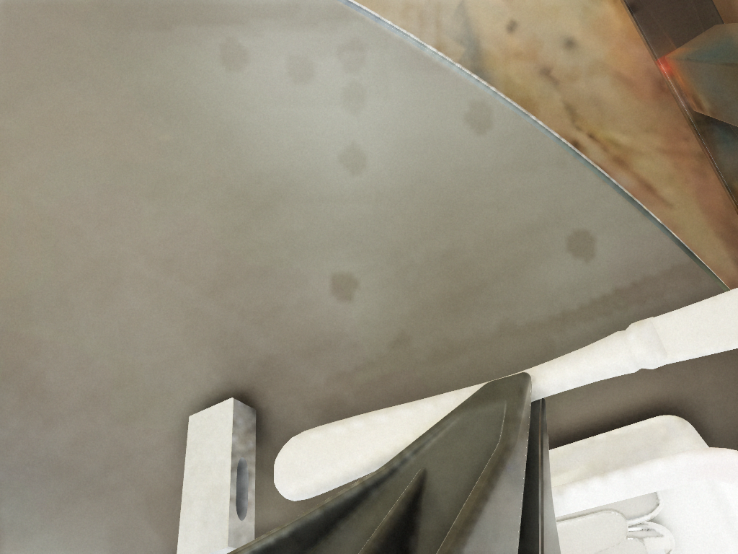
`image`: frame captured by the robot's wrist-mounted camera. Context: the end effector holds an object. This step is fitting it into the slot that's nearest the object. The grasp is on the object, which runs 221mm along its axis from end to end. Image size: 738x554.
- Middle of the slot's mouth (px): (242, 488)
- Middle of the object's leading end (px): (275, 474)
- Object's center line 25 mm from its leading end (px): (339, 451)
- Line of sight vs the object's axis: 53°
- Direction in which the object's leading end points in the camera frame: [-0.83, 0.40, 0.38]
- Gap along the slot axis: 22 mm
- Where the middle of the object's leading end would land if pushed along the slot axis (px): (221, 494)
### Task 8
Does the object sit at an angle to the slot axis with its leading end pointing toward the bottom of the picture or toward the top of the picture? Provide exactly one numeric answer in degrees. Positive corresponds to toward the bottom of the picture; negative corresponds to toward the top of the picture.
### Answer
0
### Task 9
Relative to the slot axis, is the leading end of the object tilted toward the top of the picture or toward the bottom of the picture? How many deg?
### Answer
0°
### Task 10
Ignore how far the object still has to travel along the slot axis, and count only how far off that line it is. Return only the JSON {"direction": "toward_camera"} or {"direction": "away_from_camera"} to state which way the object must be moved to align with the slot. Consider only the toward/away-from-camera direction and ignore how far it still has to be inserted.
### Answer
{"direction": "away_from_camera"}
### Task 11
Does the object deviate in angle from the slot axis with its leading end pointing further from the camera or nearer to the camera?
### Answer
Further
